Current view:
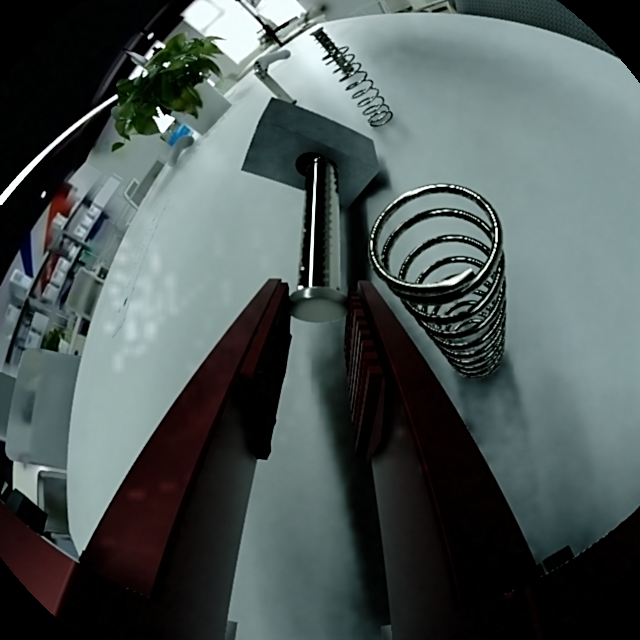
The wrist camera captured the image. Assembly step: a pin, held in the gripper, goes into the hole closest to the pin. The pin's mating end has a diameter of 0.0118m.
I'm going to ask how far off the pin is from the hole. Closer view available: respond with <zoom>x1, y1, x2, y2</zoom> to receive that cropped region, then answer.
<zoom>250, 110, 390, 250</zoom>
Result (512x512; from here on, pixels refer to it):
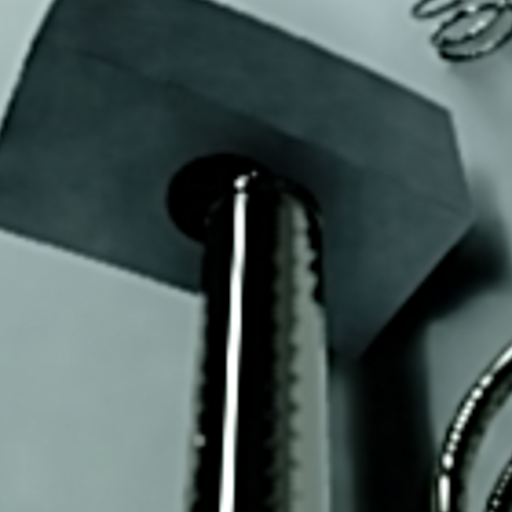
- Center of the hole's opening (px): [224, 202]
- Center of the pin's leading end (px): [263, 216]
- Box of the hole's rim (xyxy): [166, 154, 283, 247]
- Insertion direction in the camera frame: [0.03, -0.91, 0.41]
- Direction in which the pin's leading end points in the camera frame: [0.02, -0.93, 0.37]
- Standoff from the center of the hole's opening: 2.5 mm
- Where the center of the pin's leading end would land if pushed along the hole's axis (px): [264, 203]
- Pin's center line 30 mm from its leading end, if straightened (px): [253, 413]
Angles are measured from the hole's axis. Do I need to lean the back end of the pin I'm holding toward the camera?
Yes.
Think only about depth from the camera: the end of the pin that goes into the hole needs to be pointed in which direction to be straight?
Away from the camera
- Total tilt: 3°
